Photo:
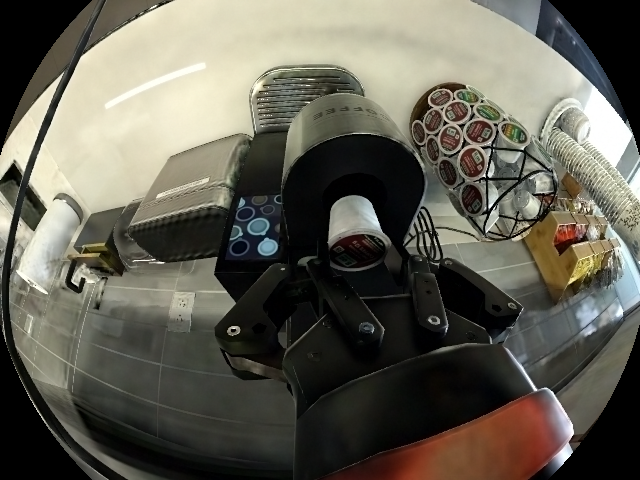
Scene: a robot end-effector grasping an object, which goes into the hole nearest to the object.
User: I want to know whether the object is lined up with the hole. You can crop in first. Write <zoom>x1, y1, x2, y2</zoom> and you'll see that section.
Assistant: <zoom>290, 140, 420, 270</zoom>
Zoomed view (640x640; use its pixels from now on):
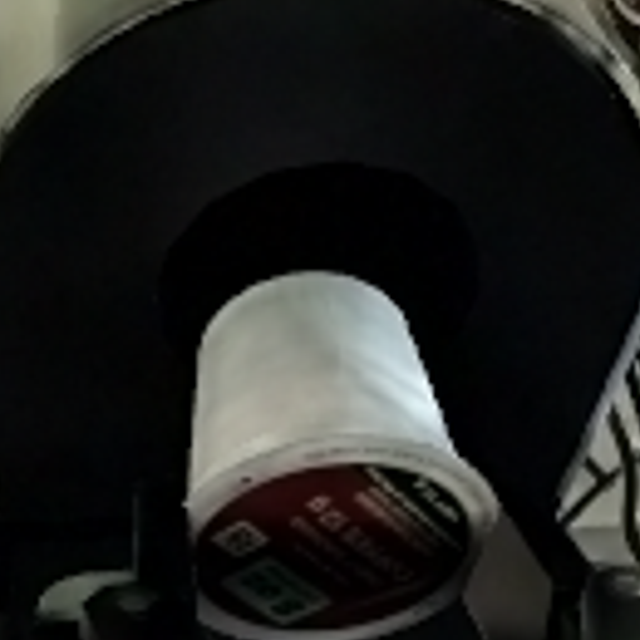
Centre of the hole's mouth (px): (320, 293)
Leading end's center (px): (302, 346)
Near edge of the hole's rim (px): (293, 164)
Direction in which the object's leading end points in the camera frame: [0.00, -0.77, 0.64]
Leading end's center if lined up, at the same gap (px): (323, 304)
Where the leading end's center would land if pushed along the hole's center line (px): (300, 335)
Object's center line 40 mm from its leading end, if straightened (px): (339, 537)
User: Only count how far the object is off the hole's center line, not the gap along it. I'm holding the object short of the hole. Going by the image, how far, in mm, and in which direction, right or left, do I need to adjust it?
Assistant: 4.8 mm, right
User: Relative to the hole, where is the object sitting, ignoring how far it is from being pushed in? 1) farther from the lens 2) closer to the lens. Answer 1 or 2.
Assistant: 1
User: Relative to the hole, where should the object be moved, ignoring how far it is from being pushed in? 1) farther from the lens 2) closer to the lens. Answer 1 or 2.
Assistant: 2
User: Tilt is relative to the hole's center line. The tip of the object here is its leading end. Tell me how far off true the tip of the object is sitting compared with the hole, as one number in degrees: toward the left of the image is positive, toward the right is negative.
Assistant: -2°
